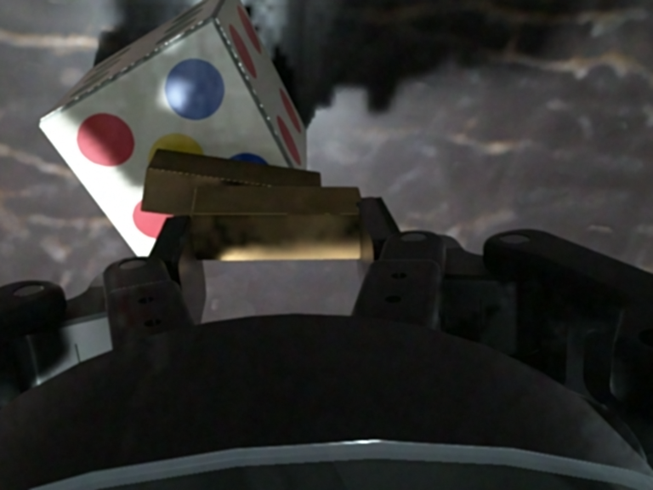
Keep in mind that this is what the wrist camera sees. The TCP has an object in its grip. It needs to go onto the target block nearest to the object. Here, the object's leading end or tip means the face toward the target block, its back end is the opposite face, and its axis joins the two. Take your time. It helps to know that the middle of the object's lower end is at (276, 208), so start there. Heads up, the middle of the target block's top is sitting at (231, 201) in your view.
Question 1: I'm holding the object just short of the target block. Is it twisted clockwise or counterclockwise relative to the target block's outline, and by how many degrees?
Counterclockwise, 6 degrees.
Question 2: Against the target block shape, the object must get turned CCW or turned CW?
CW
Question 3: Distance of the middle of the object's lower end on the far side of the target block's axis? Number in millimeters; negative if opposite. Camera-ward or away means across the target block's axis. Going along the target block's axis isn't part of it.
-2.1
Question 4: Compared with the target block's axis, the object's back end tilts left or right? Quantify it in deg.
Right, 4°
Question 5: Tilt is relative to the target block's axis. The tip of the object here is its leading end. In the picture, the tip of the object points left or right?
left
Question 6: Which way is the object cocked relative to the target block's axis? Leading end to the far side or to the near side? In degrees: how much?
Near side, 3°
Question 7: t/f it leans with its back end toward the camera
false
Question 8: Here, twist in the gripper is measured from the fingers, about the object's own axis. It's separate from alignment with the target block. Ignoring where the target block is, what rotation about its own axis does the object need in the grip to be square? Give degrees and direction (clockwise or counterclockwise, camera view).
6° counterclockwise
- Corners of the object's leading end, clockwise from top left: (191, 185), (359, 186), (355, 229), (194, 230)
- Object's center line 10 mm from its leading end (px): (277, 227)
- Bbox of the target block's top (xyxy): [140, 169, 321, 232]
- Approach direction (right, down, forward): [-0.03, -0.47, 0.88]
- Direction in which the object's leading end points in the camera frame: [-0.09, -0.52, 0.85]
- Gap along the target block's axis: 4.8 mm
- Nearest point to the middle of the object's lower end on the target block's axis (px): (229, 209)
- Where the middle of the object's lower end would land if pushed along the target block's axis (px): (276, 200)
